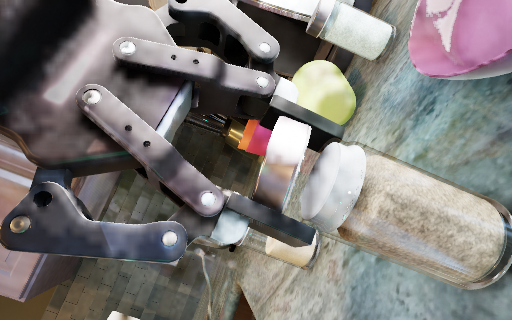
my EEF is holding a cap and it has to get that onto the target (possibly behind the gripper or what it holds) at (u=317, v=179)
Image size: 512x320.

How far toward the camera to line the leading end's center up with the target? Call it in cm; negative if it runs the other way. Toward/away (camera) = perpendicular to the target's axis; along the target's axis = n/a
0.27
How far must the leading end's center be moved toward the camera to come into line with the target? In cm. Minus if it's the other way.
0.27
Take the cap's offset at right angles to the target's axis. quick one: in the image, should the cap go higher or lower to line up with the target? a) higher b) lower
a
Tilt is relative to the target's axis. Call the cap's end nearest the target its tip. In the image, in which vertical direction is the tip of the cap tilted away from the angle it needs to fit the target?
Up
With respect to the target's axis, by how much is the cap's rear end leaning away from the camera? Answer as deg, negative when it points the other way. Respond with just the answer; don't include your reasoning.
10
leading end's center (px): (295, 174)
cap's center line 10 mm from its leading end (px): (273, 167)
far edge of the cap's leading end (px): (293, 172)
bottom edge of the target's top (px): (299, 221)
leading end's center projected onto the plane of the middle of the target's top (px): (314, 182)
